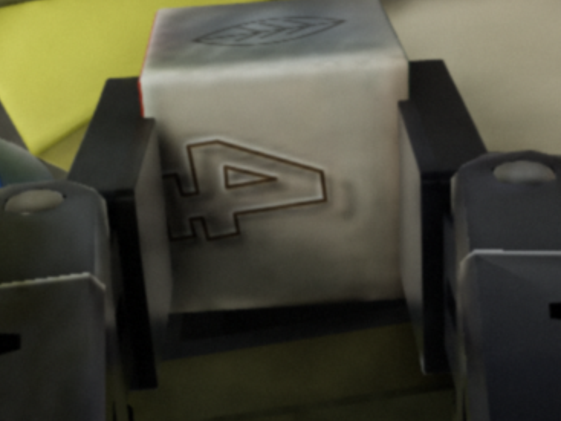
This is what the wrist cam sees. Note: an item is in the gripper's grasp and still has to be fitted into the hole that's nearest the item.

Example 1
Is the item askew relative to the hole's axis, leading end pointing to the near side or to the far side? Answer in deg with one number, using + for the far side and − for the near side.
-1
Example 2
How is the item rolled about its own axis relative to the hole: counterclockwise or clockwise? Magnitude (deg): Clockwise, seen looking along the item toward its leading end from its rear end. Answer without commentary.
counterclockwise, 4 deg
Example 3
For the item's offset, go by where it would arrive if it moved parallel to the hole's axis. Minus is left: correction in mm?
3.3 mm
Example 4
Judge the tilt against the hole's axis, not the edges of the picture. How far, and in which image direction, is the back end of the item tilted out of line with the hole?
9° to the right
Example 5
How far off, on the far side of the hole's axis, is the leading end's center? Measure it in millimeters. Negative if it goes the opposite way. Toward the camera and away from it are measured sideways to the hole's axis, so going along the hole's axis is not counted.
-2.3
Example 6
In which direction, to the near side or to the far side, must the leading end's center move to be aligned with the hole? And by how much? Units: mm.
far side, 2.3 mm
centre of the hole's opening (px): [309, 254]
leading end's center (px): [282, 251]
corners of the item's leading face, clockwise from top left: [174, 211], [381, 197], [413, 301], [162, 317]
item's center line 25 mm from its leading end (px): [270, 67]
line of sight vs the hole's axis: 62 deg
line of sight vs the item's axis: 63 deg
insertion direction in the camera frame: [0.22, 0.90, 0.38]
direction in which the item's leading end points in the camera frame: [0.07, 0.93, 0.37]
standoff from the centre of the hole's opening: 2.5 mm
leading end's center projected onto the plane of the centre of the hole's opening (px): [286, 268]
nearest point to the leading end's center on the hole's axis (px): [305, 238]
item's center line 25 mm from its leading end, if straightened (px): [239, 73]
